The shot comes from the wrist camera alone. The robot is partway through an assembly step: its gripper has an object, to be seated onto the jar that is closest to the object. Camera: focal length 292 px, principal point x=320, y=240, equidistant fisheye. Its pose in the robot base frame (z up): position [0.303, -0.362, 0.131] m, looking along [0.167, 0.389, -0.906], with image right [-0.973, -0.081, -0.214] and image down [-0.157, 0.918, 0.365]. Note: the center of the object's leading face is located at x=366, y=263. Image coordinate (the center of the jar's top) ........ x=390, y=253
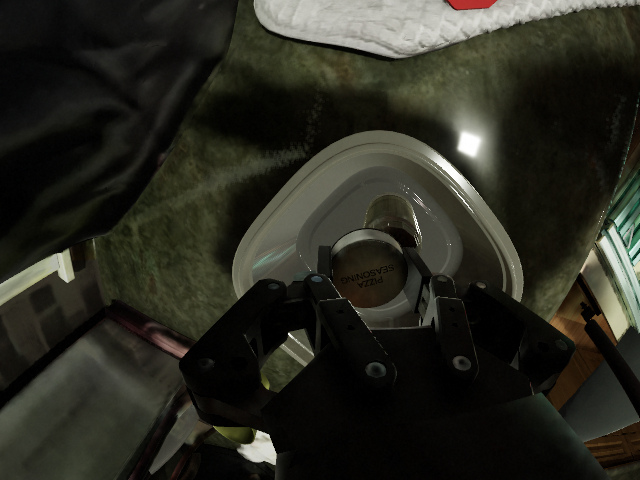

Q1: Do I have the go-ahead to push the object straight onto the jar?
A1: Not yet. Tilt the object's tail end 9° left and 3° closer to the camera, pivoting on its leading end. Move the object 14.2 mm right and 1.2 mm closer to the camera. Then push it straight on.
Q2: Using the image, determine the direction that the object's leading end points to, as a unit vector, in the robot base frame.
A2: [0.16, -0.04, -0.99]
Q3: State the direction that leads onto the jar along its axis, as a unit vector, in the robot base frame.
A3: [0.00, 0.00, -1.00]
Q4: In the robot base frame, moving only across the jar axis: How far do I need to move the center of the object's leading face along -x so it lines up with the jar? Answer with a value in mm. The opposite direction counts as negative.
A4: 14.0
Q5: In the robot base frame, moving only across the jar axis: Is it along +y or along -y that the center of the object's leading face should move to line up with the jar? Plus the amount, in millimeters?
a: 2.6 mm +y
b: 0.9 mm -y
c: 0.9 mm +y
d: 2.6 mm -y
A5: d
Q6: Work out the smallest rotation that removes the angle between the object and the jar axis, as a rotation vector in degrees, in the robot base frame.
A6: [2, 9, 0]
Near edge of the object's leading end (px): x=368, y=227
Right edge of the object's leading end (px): x=404, y=263
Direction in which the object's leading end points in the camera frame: [0.06, -0.42, 0.91]
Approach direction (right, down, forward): [0.21, -0.36, 0.91]
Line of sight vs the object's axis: 30°
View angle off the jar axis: 24°
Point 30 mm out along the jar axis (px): x=391, y=277
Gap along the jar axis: 13.5 mm
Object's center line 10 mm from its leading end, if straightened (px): x=364, y=271
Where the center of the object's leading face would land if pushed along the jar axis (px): x=367, y=253
